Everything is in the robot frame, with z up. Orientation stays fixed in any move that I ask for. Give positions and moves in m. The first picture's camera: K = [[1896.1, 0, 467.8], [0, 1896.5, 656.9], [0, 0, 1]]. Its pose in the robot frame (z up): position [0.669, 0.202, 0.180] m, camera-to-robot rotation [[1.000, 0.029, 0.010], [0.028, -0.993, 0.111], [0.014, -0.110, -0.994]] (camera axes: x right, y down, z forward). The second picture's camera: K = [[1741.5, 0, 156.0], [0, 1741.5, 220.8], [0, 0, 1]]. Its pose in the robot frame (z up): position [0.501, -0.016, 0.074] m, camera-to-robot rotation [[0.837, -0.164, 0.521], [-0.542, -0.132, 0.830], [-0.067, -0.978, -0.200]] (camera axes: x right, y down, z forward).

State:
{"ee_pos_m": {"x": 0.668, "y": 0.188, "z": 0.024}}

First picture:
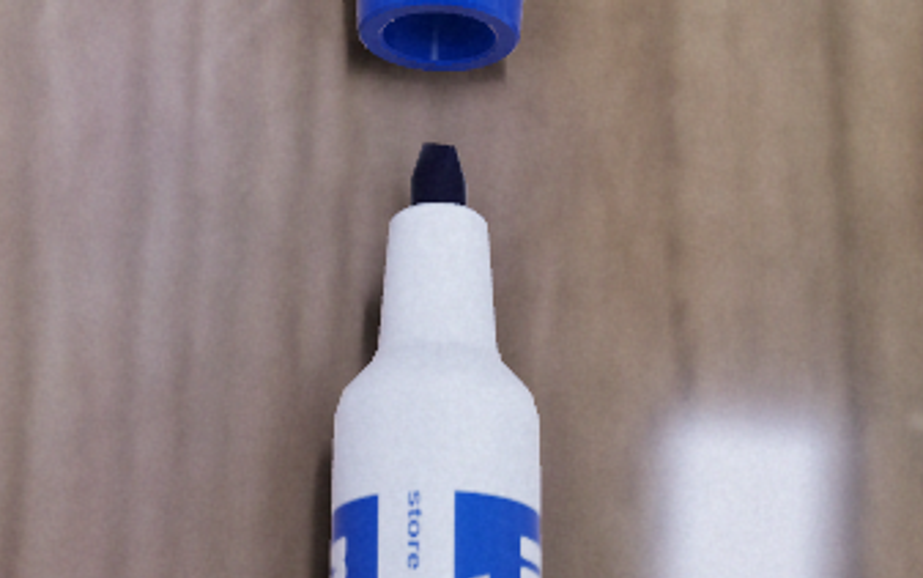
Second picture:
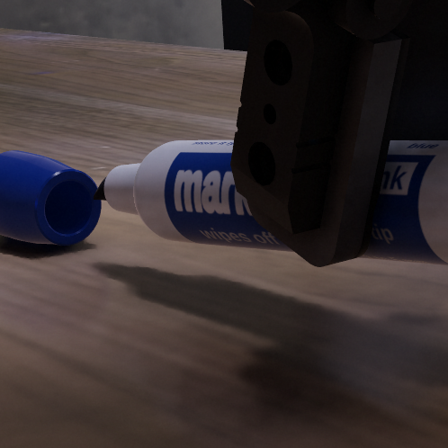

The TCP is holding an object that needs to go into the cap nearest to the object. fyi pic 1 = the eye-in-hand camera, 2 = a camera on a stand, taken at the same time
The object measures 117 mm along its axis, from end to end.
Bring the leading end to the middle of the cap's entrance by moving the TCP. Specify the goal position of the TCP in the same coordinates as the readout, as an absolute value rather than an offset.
{"x": 0.668, "y": 0.199, "z": 0.019}

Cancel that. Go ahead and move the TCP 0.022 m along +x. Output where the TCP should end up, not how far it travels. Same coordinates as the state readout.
{"x": 0.690, "y": 0.188, "z": 0.024}
